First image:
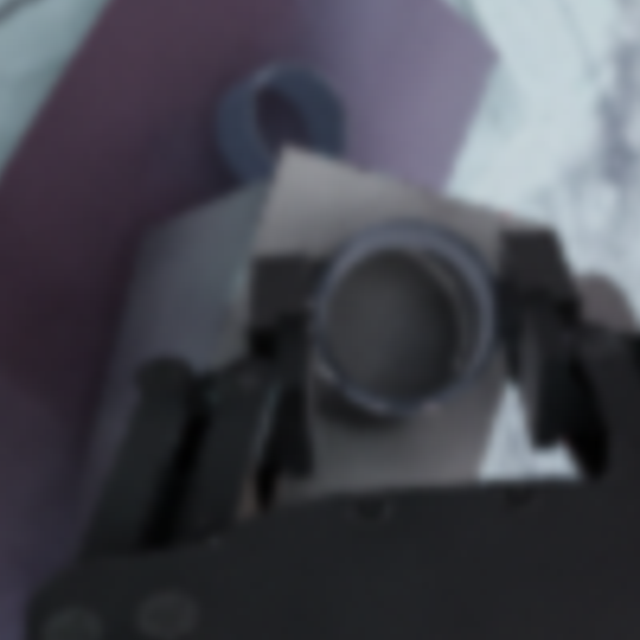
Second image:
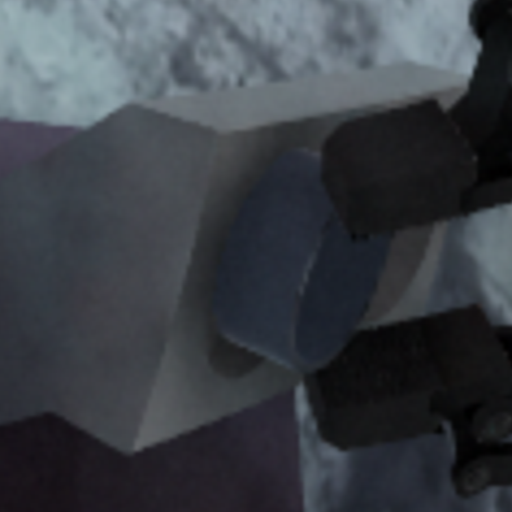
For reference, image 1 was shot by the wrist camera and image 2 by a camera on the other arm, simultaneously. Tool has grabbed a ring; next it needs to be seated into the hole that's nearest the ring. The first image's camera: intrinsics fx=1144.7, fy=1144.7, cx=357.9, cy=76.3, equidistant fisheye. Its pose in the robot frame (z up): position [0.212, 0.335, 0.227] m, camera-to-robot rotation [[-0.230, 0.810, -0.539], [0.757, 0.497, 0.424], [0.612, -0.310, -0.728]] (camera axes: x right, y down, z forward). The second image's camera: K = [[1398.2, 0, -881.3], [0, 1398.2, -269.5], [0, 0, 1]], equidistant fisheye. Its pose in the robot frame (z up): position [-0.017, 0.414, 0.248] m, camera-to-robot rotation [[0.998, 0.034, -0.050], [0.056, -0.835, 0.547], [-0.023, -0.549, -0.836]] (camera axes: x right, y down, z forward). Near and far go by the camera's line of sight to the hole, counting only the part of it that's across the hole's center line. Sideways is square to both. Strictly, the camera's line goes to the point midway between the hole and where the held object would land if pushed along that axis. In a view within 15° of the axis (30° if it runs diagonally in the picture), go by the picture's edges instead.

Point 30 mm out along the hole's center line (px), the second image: (425, 339)
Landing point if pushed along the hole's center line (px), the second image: (269, 245)
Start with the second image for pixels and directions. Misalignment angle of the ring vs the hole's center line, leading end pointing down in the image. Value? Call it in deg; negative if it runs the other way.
0
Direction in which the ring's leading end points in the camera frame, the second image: [-0.19, -0.05, 0.98]
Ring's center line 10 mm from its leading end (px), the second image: (322, 266)
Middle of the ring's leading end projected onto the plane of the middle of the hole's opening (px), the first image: (403, 324)
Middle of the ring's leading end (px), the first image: (403, 324)
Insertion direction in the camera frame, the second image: [-0.19, -0.04, 0.98]
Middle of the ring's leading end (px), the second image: (271, 245)
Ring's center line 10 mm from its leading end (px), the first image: (405, 316)
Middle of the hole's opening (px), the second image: (269, 277)
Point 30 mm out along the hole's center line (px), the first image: (371, 305)
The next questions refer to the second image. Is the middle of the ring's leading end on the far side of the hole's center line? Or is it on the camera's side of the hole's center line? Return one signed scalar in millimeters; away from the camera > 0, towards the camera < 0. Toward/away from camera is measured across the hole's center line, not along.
-4.2
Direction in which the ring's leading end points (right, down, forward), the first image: [0.00, 0.33, 0.94]
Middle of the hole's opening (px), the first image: (367, 330)
